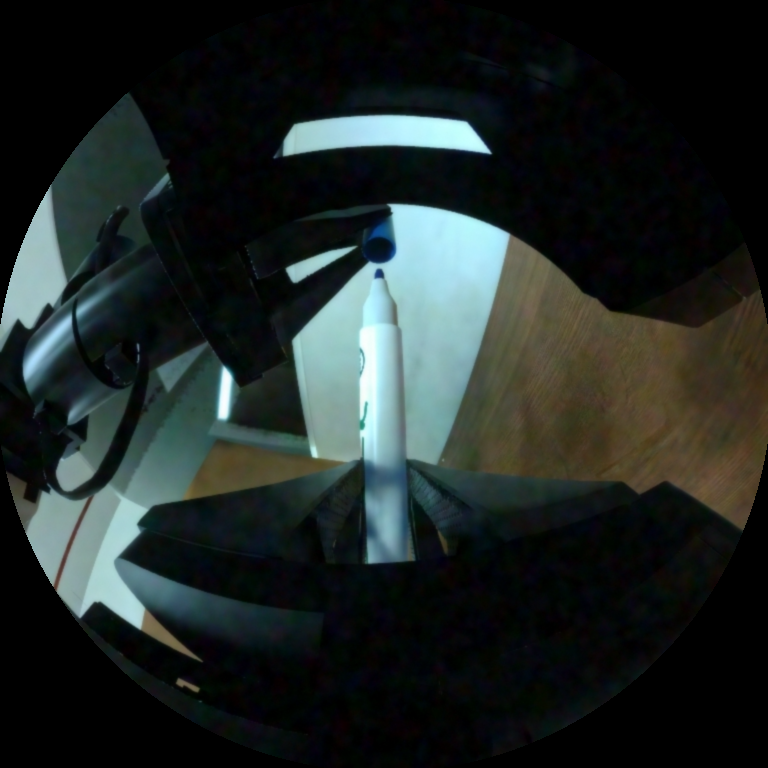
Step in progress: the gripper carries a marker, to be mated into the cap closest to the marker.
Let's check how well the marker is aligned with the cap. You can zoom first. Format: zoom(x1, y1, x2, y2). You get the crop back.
zoom(310, 190, 450, 330)
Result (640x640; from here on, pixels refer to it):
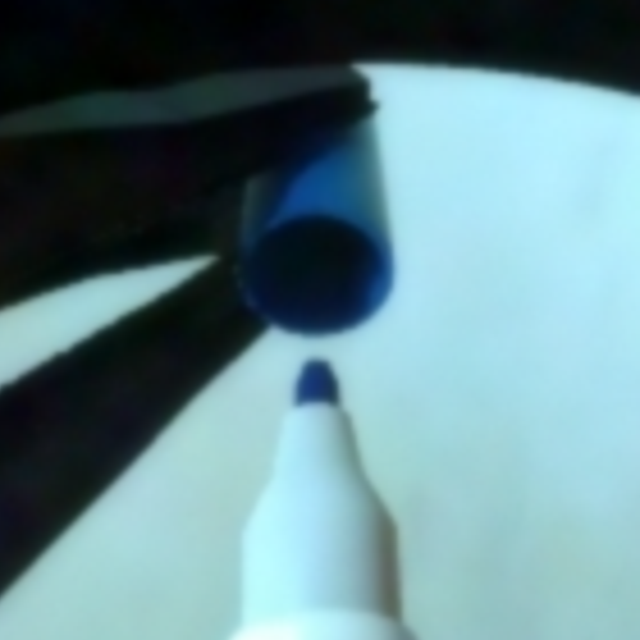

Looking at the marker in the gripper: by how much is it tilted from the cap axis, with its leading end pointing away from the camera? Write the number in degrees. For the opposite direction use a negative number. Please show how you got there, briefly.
If it were straight, the marker would be seen about 34° from end-on
It's seen about 56° from end-on
Its back end leans 56 - 34 = 22° further from the camera, so its leading end points nearer to the camera
Final answer: -22

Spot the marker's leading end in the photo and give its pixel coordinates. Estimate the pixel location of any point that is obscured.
[316, 360]

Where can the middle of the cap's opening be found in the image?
[316, 274]

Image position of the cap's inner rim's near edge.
[316, 214]

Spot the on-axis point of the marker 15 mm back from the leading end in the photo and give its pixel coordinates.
[319, 506]

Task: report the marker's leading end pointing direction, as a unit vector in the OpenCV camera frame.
[-0.03, -0.99, 0.16]

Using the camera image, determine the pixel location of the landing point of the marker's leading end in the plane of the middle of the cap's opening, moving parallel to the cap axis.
[317, 279]
